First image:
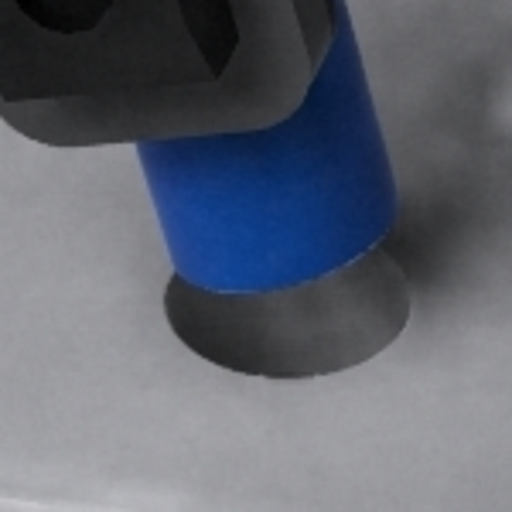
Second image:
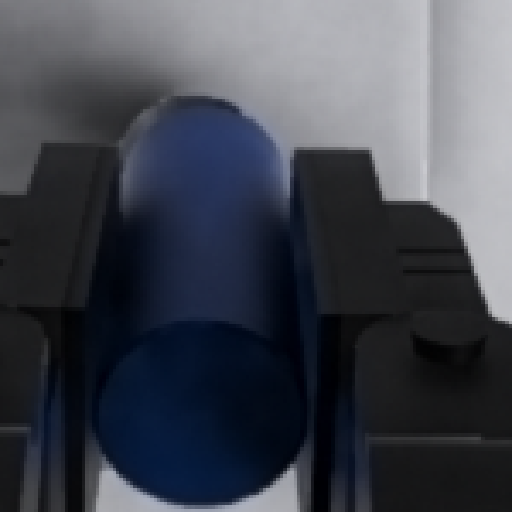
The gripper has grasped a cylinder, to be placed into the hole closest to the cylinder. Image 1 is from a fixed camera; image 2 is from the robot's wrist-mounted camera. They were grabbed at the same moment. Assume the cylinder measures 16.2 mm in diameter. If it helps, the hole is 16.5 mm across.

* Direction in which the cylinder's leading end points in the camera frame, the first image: [0.23, 0.88, 0.41]
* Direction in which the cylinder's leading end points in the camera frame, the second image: [0.04, -0.22, 0.98]
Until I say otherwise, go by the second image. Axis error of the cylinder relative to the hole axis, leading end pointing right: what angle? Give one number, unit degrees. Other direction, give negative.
4
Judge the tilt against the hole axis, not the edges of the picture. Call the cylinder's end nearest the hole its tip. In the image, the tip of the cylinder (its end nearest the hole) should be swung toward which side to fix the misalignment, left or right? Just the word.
left
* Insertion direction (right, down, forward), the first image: [-0.02, 0.85, 0.53]
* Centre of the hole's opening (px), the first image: (288, 297)
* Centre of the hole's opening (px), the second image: (194, 176)
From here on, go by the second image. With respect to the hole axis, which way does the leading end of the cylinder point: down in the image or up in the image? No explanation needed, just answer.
Up
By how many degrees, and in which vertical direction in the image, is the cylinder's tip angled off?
16° up
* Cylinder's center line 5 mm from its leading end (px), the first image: (268, 169)
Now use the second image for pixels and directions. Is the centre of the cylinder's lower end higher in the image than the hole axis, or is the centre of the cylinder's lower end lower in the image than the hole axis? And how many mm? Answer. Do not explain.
0.0 mm
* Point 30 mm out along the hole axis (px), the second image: (214, 207)
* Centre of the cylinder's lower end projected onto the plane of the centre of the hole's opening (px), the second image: (201, 176)
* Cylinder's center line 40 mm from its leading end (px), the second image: (201, 364)
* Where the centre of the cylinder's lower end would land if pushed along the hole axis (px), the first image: (286, 303)
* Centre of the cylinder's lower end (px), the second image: (205, 181)
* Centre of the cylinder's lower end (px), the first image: (286, 231)
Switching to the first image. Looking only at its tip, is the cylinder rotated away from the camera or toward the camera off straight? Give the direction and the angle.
Toward the camera, 8°
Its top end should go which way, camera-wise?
Toward the camera.
